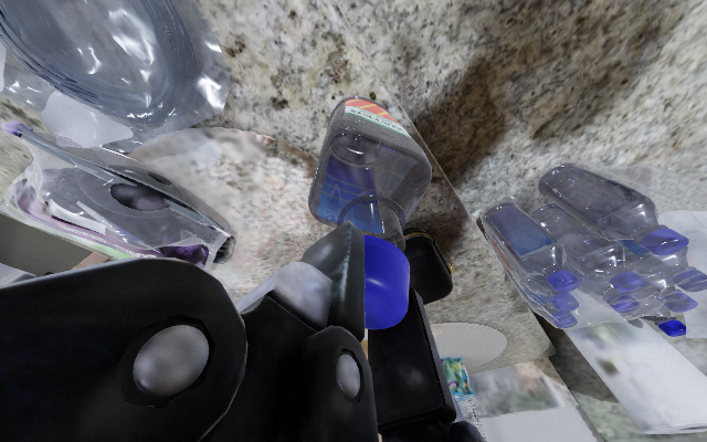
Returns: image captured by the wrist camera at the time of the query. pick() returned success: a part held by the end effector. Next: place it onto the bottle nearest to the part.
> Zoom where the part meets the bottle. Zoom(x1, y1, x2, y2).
zoom(310, 200, 430, 320)
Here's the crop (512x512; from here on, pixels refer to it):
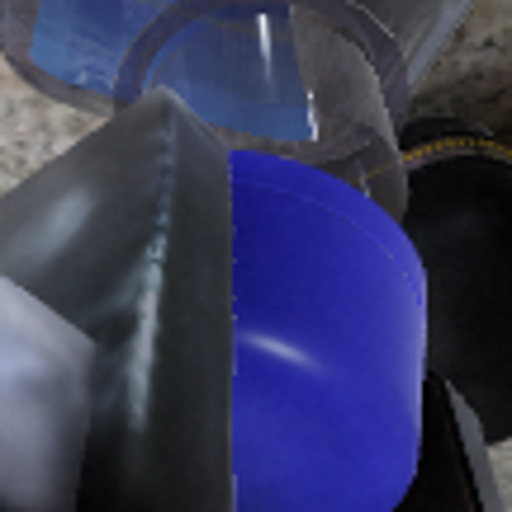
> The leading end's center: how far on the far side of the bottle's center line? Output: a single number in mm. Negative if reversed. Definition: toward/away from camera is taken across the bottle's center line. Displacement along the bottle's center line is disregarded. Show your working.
Leading end at (249, 276), bottle at (271, 207)
Gap along the axis ≈ 6.3 mm
Pushed straight on, it lands at (245, 224)
Its miss has a component of 14.6 px farther from the camera
Scale that way ≈ 7.25 px/mm
Offset = 14.6 / 7.25 = 2.0 mm
=> 2.0
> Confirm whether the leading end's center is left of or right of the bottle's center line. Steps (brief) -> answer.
Leading end at (249, 276), bottle at (271, 207)
Gap along the axis ≈ 6.3 mm
Pushed straight on, it lands at (245, 224)
Its miss has a component of 27.9 px left
Scale that way ≈ 10.59 px/mm
Offset = 27.9 / 10.59 = 2.6 mm
=> Left
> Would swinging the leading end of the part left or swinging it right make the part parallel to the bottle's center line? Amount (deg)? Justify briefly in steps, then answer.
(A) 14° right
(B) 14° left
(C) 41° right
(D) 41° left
Leading end at (249, 276)
10 mm back along its center line: (227, 368)
If it were straight, that would be at (257, 372)
The difference has a component of 29.5 px left
At about 12.35 px/mm, that's 29.5 / 12.35 = 2.4 mm
Its tail end leans asin(2.4 / 10) = 14° that way, so its leading end points right
=> B
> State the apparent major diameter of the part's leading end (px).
347
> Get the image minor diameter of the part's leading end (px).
226
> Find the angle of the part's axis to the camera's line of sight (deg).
50
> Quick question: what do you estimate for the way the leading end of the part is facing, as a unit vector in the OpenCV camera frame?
[0.23, -0.59, 0.77]
